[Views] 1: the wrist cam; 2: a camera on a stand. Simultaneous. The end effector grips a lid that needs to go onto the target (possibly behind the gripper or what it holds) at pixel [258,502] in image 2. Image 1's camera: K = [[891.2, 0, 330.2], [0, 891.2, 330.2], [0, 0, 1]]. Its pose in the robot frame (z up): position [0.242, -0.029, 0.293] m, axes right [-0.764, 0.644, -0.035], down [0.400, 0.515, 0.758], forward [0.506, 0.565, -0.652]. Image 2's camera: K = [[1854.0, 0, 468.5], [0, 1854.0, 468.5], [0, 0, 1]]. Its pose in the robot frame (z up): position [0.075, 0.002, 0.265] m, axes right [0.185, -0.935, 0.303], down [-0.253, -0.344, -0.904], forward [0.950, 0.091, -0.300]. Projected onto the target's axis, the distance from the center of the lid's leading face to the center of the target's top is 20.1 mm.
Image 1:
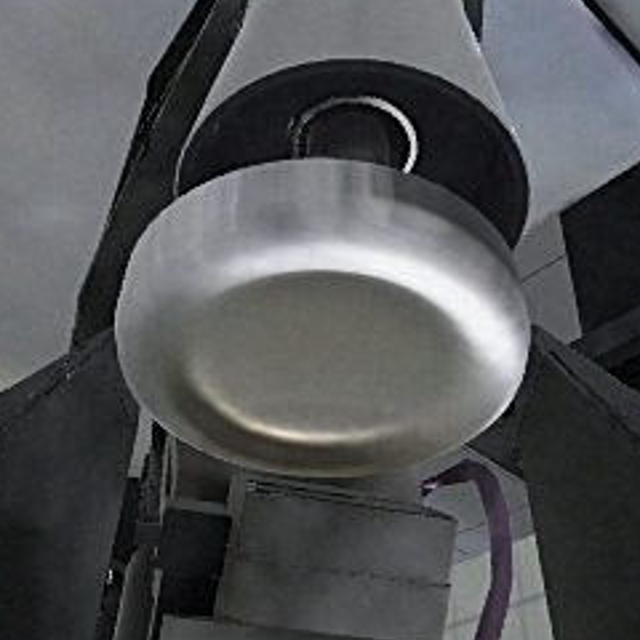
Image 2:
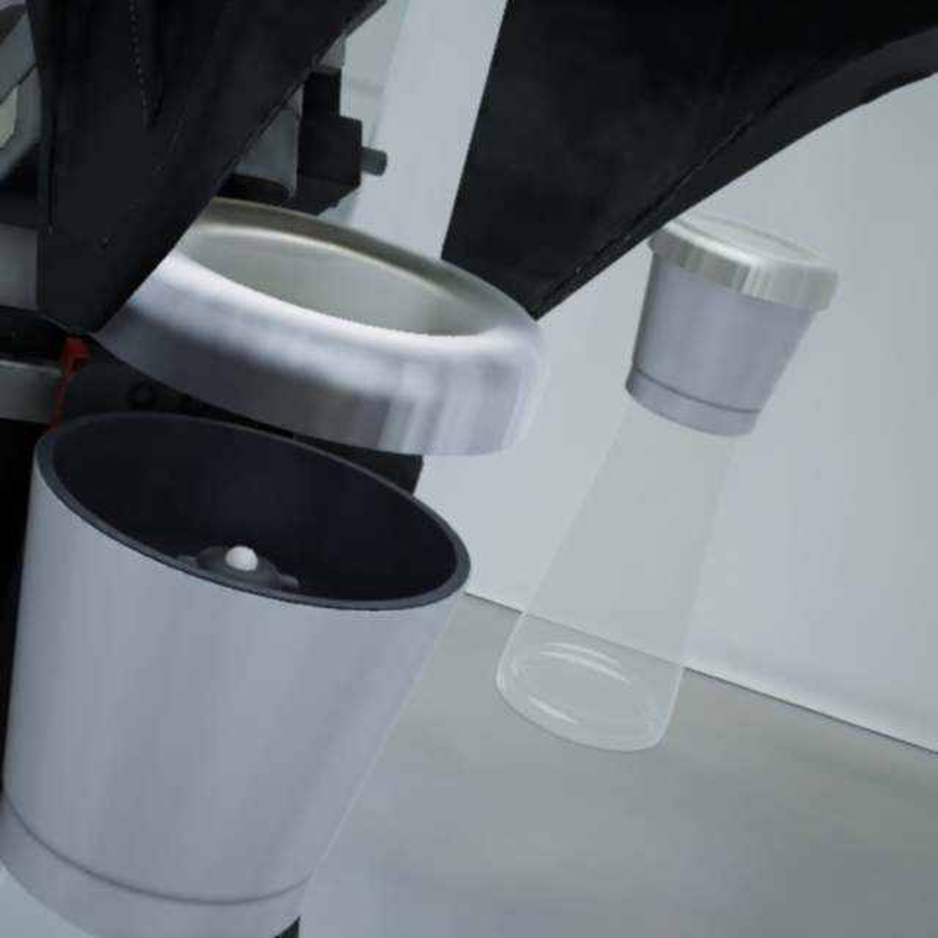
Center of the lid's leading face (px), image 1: (323, 315)
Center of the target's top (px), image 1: (352, 213)
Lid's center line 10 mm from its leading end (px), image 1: (321, 363)
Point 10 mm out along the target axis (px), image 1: (351, 253)
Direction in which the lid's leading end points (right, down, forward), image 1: [0.02, -0.76, 0.65]
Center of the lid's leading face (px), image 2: (306, 356)
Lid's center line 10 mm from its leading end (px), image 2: (326, 288)
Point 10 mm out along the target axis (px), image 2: (278, 436)
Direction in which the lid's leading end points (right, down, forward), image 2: [-0.29, 0.90, 0.31]
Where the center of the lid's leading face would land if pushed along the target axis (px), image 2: (267, 488)
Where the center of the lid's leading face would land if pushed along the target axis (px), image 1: (327, 231)
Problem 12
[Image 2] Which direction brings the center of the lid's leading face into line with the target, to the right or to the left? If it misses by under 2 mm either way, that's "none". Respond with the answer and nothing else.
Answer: none
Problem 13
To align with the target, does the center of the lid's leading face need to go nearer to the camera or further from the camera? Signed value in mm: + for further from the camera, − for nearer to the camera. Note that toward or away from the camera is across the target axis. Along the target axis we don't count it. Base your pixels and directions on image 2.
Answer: -6.2
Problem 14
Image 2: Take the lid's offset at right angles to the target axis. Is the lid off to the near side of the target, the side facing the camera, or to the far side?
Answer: far
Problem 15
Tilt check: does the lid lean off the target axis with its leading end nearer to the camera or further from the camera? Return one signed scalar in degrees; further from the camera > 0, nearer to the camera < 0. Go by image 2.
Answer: 1
